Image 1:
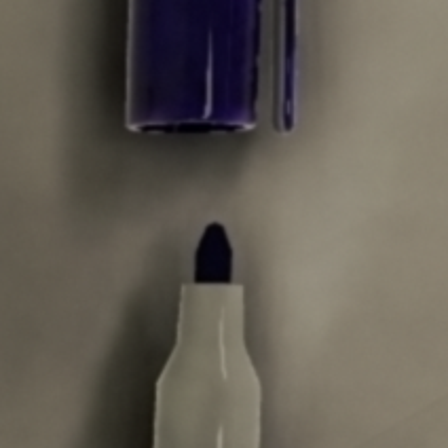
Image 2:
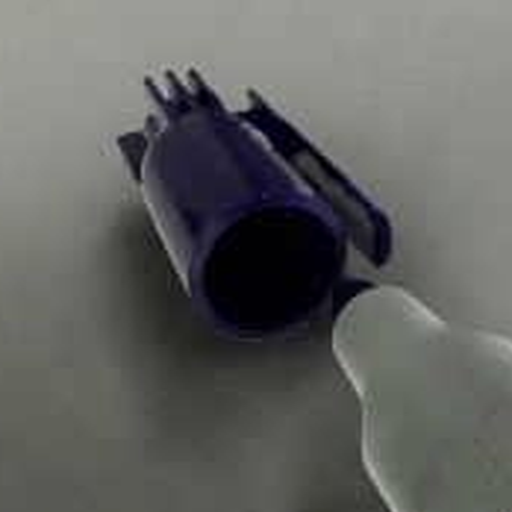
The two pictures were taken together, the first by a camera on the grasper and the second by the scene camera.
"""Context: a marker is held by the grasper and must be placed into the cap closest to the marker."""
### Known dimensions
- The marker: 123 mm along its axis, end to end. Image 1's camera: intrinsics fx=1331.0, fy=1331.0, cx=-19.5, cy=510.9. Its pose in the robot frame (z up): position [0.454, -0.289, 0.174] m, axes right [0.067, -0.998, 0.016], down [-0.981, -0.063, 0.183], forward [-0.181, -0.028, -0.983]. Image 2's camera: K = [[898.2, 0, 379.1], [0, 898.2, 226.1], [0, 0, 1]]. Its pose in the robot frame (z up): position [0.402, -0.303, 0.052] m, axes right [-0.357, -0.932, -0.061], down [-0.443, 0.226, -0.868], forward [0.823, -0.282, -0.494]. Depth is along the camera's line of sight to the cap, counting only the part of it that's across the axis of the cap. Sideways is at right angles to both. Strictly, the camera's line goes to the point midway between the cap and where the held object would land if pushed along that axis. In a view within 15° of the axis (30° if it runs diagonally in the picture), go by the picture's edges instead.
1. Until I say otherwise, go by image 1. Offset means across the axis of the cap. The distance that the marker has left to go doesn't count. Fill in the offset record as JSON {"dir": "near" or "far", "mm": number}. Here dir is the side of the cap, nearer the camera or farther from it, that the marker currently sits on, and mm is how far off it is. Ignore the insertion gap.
{"dir": "near", "mm": 3.2}

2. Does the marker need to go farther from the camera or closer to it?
Farther from the camera, by 3.2 mm.

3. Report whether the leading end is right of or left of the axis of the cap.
Right

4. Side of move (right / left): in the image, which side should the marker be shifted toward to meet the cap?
Left

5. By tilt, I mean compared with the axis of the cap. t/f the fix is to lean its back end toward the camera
false
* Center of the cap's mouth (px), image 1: (190, 127)
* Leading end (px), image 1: (215, 221)
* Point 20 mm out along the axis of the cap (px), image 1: (184, 295)
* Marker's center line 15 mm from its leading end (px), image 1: (210, 348)
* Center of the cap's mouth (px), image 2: (271, 269)
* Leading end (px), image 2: (341, 286)
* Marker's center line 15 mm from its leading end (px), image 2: (420, 381)
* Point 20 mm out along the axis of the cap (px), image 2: (356, 394)
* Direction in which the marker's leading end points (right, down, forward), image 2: [-0.39, -0.38, 0.84]
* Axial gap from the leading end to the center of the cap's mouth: 11.2 mm
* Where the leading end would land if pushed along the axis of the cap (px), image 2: (294, 227)
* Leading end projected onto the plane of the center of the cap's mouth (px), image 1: (218, 124)

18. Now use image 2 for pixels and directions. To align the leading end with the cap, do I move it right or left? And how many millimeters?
4.0 mm left

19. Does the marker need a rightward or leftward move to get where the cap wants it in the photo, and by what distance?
Leftward, 4.0 mm
